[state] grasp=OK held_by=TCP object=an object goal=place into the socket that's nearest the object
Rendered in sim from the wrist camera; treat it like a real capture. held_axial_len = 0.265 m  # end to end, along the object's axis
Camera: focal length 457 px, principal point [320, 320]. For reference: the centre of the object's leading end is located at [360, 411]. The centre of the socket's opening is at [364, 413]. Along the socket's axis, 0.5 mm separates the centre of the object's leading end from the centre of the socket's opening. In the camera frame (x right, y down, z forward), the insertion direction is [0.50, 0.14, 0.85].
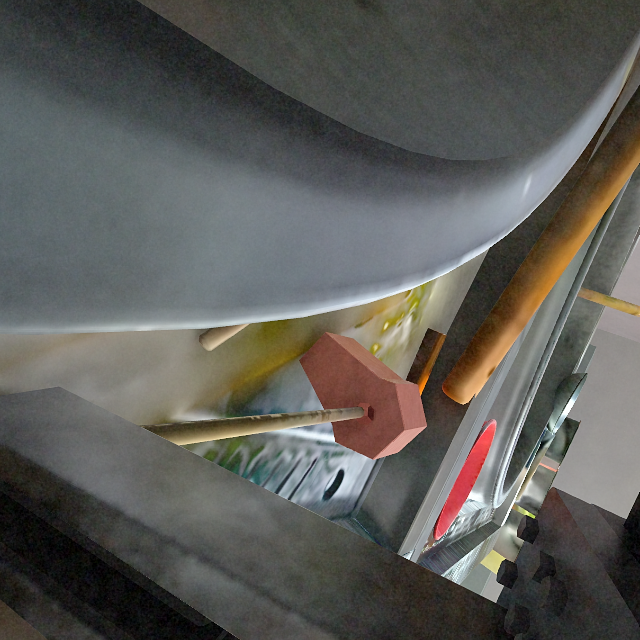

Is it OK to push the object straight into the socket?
Yes. It's lined up and straight, so push it straight in.
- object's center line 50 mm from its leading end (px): [296, 419]
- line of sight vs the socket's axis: 25°
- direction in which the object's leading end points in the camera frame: [0.52, 0.12, 0.85]
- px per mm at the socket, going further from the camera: 2.1
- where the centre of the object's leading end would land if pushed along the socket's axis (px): [361, 411]
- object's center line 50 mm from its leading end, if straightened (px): [298, 416]
